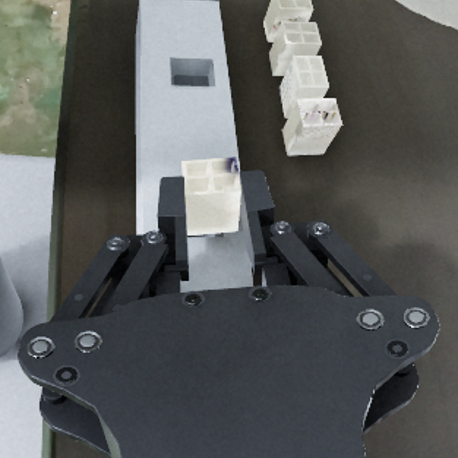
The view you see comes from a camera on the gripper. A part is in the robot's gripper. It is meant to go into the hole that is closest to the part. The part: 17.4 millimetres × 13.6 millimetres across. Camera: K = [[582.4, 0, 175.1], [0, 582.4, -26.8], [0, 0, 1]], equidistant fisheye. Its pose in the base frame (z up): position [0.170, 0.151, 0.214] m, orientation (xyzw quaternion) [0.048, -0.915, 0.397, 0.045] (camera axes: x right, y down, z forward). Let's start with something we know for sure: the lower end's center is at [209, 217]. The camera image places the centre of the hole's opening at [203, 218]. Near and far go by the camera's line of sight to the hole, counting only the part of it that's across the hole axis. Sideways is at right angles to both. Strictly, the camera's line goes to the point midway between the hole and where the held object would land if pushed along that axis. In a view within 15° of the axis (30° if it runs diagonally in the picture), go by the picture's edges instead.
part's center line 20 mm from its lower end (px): [211, 183]
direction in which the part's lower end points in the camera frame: [0.02, 0.84, 0.55]
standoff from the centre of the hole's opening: 2.5 mm
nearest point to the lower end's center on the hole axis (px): [205, 215]
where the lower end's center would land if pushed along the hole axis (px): [208, 219]
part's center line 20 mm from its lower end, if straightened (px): [220, 192]

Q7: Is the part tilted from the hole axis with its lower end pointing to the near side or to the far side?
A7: near side

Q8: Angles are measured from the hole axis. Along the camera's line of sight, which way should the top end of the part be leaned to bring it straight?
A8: Toward the camera

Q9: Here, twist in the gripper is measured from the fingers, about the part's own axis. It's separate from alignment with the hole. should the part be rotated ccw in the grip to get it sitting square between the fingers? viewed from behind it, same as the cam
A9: no

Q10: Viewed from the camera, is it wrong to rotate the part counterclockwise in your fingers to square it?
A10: Yes

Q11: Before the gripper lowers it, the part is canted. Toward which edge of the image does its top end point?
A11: Left

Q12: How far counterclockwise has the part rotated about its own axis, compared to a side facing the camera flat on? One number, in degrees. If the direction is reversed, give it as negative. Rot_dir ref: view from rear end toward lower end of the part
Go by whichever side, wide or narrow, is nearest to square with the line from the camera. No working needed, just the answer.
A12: 8

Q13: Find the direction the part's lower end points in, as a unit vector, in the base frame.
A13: [-0.15, 0.17, -0.97]

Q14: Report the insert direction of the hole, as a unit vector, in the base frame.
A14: [0.00, 0.00, -1.00]

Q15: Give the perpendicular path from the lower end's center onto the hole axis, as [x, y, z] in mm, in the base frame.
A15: [1.6, -0.3, 0.0]
